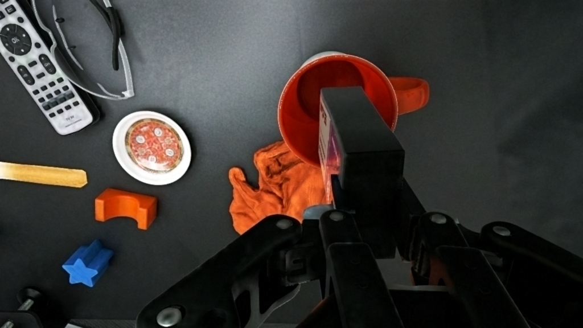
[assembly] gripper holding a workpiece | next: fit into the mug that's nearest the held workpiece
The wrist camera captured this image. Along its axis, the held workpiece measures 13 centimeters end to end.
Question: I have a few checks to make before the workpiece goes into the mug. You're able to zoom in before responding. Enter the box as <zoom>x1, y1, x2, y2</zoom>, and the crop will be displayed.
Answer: <zoom>210, 0, 440, 230</zoom>
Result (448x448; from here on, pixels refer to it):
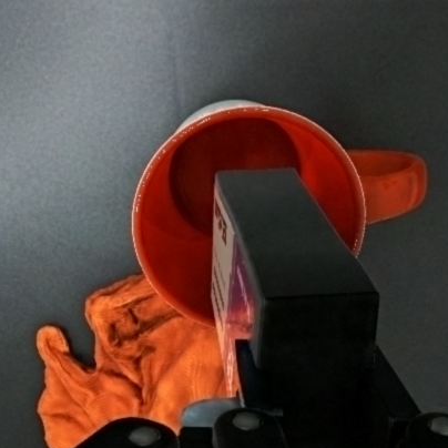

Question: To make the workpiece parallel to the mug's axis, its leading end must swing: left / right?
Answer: right

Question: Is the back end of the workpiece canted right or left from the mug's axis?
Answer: right
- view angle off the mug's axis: 16°
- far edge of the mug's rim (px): [273, 322]
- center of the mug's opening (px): [247, 227]
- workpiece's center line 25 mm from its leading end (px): [258, 256]
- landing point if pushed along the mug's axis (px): [250, 236]
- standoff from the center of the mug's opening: 0.6 mm

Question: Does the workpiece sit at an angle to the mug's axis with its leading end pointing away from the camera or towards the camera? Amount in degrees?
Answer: 1° towards
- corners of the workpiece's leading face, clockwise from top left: [215, 166], [294, 167], [282, 301], [209, 300]
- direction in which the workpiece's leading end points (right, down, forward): [0.01, -0.40, 0.92]

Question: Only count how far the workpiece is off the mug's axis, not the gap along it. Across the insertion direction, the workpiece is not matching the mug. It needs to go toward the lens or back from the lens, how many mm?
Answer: Toward the lens, 3.7 mm.
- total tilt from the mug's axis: 2°
